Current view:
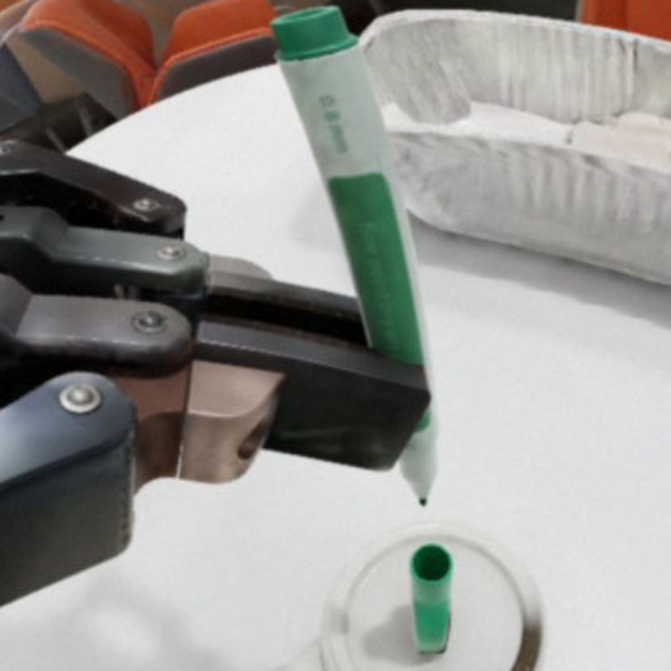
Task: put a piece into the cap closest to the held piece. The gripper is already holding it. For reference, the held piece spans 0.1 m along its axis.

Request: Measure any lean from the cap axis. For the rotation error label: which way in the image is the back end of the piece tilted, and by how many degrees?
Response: Left, 2°
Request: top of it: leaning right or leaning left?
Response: left
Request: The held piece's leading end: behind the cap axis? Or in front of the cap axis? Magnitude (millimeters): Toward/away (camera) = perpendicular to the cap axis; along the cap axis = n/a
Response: 6.6 mm behind
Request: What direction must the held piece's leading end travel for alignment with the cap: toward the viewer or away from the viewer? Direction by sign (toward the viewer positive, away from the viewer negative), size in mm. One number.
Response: 6.6
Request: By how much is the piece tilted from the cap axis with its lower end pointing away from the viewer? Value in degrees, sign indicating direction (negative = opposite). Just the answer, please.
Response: -7
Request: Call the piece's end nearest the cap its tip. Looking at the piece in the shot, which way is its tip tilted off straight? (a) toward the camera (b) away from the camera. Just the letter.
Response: a
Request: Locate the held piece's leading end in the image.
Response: [423, 507]
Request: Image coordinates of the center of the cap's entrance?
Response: [431, 563]
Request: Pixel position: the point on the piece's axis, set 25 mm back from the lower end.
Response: [413, 429]
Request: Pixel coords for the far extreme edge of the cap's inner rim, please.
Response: [431, 545]
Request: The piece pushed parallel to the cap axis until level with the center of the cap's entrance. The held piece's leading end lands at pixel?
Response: [424, 538]
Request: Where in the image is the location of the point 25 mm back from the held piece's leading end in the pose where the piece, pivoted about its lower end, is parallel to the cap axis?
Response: [420, 442]
